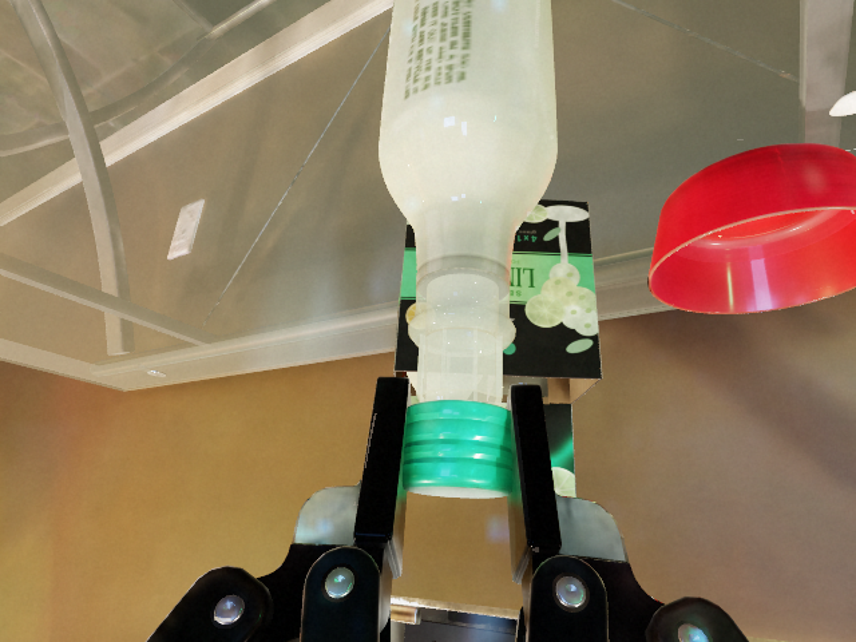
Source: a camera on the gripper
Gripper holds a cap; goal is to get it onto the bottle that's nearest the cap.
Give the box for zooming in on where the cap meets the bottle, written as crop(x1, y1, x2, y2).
crop(380, 360, 560, 540)
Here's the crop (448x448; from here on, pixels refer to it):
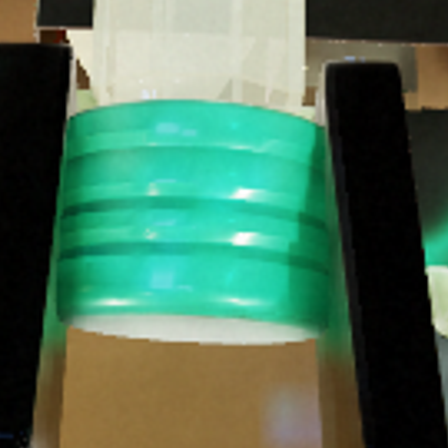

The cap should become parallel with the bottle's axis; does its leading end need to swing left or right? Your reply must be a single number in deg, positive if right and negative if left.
0

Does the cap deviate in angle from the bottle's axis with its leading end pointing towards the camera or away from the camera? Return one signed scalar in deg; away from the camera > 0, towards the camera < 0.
1

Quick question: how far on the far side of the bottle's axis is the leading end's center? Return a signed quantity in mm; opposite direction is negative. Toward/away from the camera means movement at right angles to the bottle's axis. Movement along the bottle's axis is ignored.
3.1

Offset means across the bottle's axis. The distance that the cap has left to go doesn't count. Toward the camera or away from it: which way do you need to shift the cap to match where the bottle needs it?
Toward
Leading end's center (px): (195, 132)
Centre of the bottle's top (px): (197, 99)
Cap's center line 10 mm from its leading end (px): (192, 241)
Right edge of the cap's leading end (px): (335, 138)
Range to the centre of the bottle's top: 12.2 cm
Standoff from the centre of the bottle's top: 2.4 mm
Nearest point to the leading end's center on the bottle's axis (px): (196, 124)
